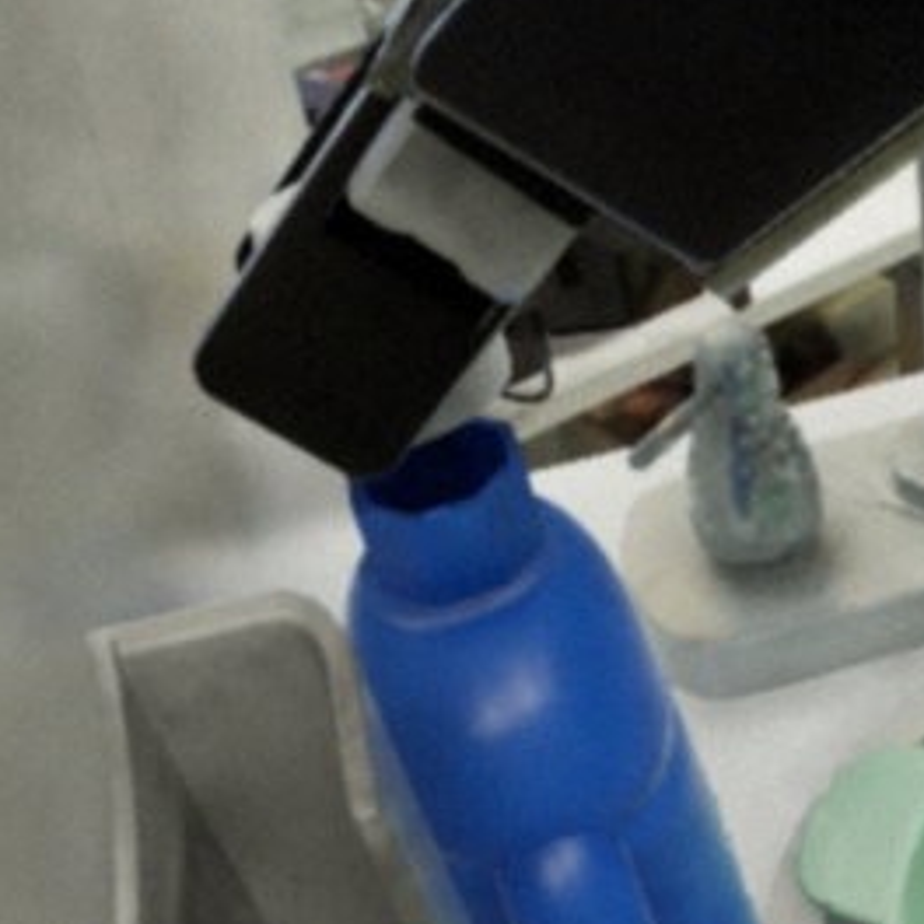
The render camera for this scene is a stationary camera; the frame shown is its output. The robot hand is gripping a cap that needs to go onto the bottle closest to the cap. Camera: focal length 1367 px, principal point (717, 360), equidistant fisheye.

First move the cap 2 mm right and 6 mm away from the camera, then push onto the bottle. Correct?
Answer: Not yet. That move goes the wrong way. Swing the cap's back end 3.1° toward the camera, pivoting on its bottom. Move the cap 2 mm right and 6 mm toward the camera. Then slide it straight on.
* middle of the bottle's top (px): (433, 464)
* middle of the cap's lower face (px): (397, 397)
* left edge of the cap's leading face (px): (285, 432)
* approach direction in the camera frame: [0.14, 0.85, 0.51]
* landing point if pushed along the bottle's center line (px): (411, 440)
